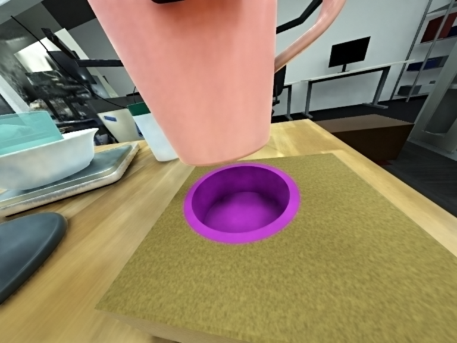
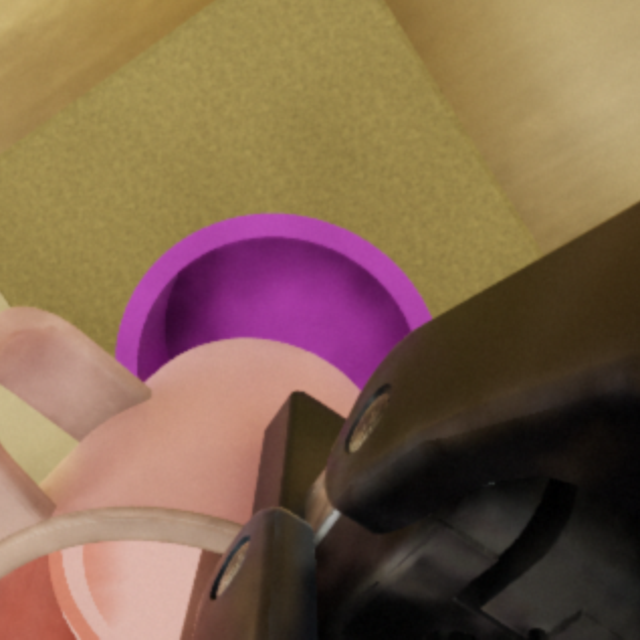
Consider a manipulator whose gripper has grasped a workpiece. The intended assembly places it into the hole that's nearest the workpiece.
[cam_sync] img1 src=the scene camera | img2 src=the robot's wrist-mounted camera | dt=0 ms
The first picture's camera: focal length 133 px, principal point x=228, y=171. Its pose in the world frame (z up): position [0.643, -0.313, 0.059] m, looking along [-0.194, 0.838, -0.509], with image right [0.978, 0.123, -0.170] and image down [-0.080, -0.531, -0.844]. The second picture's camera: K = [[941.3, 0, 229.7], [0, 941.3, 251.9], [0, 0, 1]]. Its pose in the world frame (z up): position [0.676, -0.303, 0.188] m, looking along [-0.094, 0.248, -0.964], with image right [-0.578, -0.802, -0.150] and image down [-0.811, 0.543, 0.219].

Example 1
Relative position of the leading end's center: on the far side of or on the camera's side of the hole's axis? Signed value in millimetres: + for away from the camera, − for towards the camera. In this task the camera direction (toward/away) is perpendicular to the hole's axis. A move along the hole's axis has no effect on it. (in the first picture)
4.5
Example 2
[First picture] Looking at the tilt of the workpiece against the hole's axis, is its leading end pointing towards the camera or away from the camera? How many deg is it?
Towards, 5 degrees
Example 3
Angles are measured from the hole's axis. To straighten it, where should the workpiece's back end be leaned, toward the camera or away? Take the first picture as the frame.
It should be leaned toward the camera.
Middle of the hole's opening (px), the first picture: x=238, y=189
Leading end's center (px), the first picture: x=224, y=148
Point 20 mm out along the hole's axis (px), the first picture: x=233, y=161
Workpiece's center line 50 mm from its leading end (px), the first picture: x=194, y=23
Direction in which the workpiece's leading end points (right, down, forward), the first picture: [0.22, 0.88, 0.43]
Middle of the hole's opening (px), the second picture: x=275, y=375
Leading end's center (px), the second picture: x=256, y=456
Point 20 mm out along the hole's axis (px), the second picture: x=263, y=413
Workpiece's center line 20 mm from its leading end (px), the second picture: x=237, y=520
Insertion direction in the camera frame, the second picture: [0.15, -0.22, 0.96]
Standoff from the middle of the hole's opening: 26.4 mm
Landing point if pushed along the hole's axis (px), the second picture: x=272, y=401
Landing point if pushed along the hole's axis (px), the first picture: x=232, y=186
